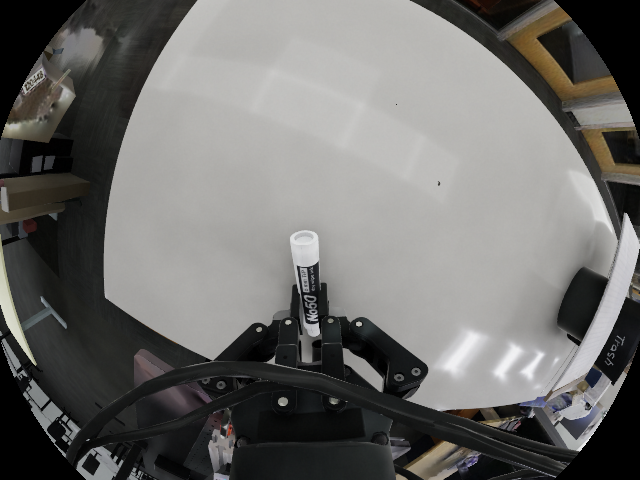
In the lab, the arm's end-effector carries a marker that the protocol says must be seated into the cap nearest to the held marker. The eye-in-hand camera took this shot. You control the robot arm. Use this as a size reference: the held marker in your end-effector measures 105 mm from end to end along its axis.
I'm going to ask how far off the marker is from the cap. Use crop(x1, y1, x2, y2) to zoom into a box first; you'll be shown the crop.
crop(280, 270, 380, 370)
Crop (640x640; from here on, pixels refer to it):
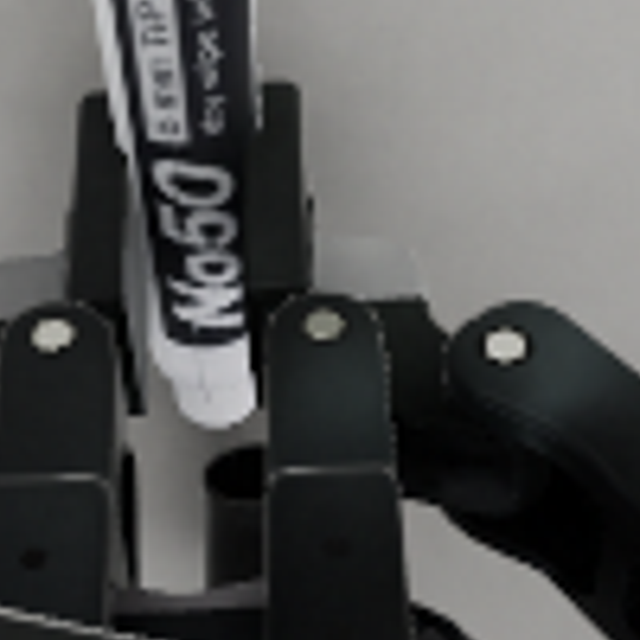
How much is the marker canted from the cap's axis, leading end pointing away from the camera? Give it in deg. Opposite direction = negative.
19.4
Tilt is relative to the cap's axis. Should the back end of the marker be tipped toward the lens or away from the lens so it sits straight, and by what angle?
Away from the lens, 19.4°
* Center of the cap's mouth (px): (253, 473)
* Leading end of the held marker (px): (217, 393)
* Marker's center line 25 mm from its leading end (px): (205, 291)
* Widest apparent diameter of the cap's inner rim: 87 px
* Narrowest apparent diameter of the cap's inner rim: 53 px
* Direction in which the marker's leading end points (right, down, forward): [0.05, 0.84, 0.54]
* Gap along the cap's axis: 14 mm
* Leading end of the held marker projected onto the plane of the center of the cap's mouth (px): (224, 464)
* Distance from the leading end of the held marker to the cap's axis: 5 mm
